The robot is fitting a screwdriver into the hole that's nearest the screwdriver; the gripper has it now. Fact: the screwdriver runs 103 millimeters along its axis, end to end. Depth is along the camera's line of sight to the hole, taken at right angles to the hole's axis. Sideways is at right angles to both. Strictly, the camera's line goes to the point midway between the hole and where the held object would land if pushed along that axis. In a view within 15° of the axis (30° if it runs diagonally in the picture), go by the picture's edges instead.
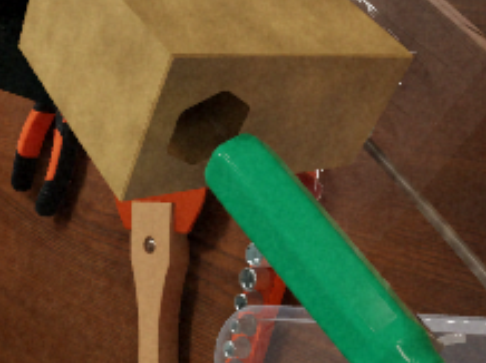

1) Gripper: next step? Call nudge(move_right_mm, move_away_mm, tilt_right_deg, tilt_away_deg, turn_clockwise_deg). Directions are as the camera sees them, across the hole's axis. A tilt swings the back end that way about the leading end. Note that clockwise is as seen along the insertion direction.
nudge(0.1, 1.8, 0, -1, 0)

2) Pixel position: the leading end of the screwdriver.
(229, 153)

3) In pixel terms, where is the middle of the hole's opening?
(208, 128)

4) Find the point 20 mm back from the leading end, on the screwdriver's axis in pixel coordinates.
(303, 243)

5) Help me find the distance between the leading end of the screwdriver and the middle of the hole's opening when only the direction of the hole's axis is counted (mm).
7.6

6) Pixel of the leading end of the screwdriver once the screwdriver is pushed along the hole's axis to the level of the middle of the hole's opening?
(204, 124)
